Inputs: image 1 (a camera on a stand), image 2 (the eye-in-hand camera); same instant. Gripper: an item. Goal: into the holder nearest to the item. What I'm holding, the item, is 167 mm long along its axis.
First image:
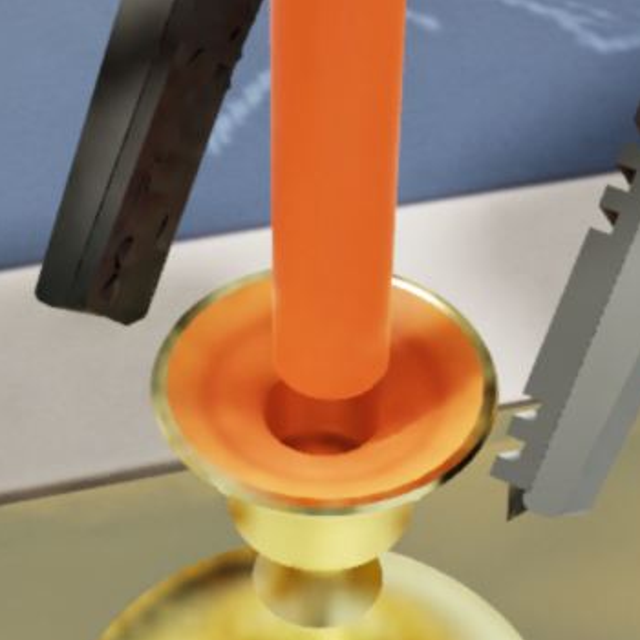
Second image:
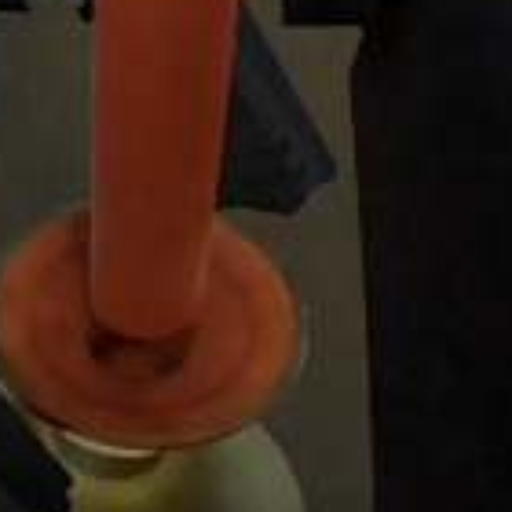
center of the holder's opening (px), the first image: [324, 376]
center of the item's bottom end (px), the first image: [330, 365]
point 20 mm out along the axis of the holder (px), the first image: [329, 223]
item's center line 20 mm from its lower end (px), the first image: [334, 198]
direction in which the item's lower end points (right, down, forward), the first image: [0.03, 0.73, 0.68]
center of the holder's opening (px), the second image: [145, 310]
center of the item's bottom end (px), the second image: [146, 299]
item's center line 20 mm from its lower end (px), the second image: [153, 191]
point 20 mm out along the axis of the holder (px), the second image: [173, 205]
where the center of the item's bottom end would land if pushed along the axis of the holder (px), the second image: [144, 306]
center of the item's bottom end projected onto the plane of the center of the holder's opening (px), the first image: [330, 375]
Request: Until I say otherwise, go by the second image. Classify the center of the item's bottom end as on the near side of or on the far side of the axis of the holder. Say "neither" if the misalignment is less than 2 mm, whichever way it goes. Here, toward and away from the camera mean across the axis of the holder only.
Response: neither
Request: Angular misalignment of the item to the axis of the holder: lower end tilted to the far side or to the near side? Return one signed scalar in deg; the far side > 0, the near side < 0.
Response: +1
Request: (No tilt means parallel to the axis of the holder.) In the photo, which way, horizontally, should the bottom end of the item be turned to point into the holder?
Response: Left
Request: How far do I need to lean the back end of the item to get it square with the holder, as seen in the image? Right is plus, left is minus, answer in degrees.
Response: 5°
